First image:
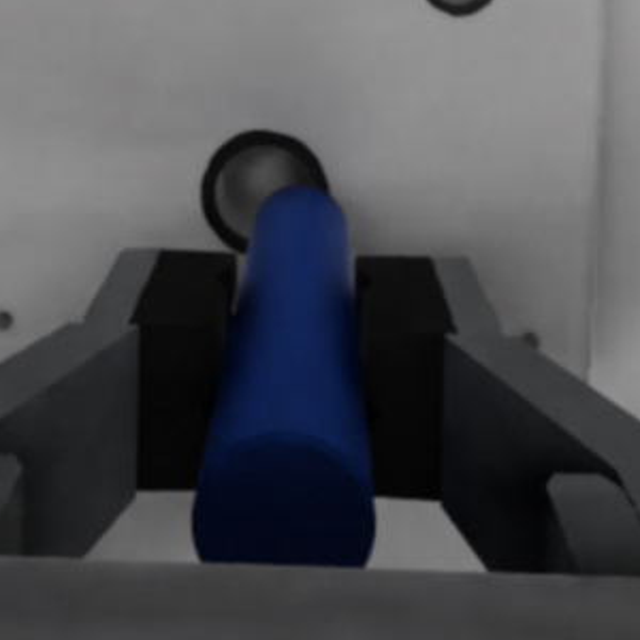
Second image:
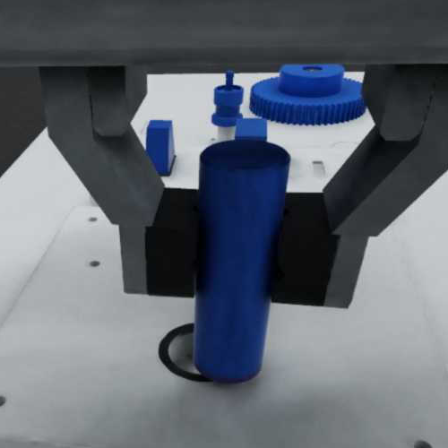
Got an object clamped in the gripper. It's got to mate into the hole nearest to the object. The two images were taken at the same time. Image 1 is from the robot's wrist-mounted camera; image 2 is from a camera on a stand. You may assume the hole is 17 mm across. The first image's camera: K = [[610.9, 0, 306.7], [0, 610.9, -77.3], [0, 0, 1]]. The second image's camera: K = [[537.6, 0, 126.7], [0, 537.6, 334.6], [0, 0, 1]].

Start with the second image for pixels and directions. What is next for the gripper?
Move the object 6.0 mm left and 5.3 mm to the far side. Then guide it straight in.
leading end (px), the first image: (300, 230)
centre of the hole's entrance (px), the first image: (265, 195)
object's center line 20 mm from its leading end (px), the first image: (296, 305)
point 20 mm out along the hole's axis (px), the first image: (252, 261)
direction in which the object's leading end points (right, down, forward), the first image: [0.01, 0.00, 1.00]
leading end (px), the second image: (227, 361)
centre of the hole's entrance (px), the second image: (202, 350)
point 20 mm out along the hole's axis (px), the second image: (205, 283)
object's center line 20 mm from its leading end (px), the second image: (233, 291)
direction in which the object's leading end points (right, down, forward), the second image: [0.05, 0.78, 0.62]
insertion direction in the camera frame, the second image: [0.06, 0.78, 0.63]
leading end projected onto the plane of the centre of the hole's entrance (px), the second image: (226, 366)
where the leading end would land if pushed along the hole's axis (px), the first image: (300, 226)
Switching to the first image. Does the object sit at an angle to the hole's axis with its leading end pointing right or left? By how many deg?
0°
